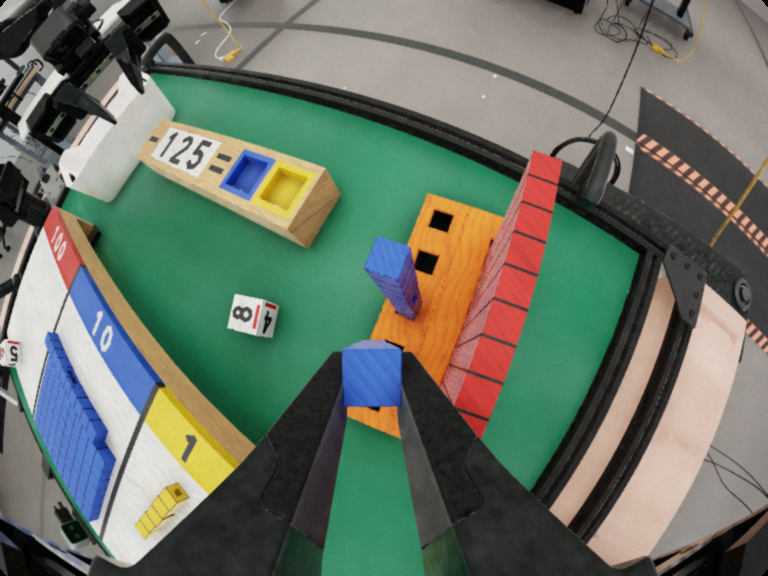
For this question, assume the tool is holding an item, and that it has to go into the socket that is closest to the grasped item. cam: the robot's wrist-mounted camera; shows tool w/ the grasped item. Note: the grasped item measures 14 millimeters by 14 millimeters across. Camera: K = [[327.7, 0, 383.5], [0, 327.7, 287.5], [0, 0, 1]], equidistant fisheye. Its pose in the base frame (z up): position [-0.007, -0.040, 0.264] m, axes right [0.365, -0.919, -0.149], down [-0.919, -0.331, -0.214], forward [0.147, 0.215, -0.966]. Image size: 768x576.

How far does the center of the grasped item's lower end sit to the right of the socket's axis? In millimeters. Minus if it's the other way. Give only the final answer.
-9.0
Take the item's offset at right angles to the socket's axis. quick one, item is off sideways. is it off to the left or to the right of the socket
to the left
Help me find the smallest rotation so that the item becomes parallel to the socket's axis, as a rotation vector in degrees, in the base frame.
[-11, 0, 0]
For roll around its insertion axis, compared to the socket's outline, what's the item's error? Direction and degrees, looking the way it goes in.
Counterclockwise 22°
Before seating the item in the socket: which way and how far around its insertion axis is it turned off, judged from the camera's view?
counterclockwise 22°
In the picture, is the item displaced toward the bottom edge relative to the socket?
No
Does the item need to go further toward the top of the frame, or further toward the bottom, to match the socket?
Further toward the bottom
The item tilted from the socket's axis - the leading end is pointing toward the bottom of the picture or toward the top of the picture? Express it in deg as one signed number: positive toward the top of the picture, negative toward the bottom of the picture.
4
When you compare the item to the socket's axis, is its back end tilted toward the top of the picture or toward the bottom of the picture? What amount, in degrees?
4 deg down
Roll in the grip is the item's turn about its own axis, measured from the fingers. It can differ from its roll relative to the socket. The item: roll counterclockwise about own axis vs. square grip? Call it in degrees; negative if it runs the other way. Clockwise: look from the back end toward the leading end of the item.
1
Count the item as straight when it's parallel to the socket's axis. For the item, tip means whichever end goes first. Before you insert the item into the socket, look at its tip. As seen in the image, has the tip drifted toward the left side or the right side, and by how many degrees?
The left side, 10 degrees
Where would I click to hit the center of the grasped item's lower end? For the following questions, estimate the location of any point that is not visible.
(372, 350)
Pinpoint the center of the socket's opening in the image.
(390, 353)
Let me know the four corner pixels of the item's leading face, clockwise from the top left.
(362, 339), (383, 339), (383, 360), (362, 361)
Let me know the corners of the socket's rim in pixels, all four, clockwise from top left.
(384, 338), (405, 346), (397, 367), (376, 359)
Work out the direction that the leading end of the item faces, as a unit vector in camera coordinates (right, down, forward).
[-0.03, 0.14, 0.99]
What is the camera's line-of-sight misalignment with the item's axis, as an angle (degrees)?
3
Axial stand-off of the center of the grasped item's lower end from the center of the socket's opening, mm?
Hard to tell when looking along the axis: probably 15 to 39 mm. A look from the side would settle it.
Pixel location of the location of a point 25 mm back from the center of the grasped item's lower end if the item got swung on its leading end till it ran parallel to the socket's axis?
(365, 349)
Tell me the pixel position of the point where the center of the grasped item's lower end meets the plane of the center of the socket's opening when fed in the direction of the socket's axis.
(378, 351)
